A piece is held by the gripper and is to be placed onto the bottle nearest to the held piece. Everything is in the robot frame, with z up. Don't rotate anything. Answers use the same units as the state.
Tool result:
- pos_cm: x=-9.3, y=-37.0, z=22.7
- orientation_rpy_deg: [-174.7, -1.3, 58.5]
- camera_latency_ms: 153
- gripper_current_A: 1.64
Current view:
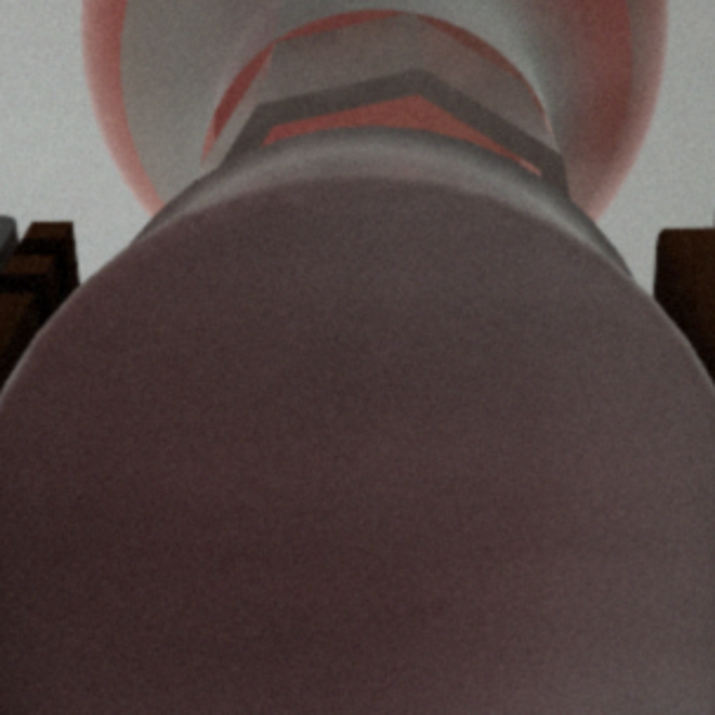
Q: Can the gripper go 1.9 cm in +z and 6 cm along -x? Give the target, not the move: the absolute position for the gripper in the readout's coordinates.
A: x=-15.3, y=-37.0, z=24.6
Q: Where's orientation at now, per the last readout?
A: [-174.7, -1.3, 58.5]
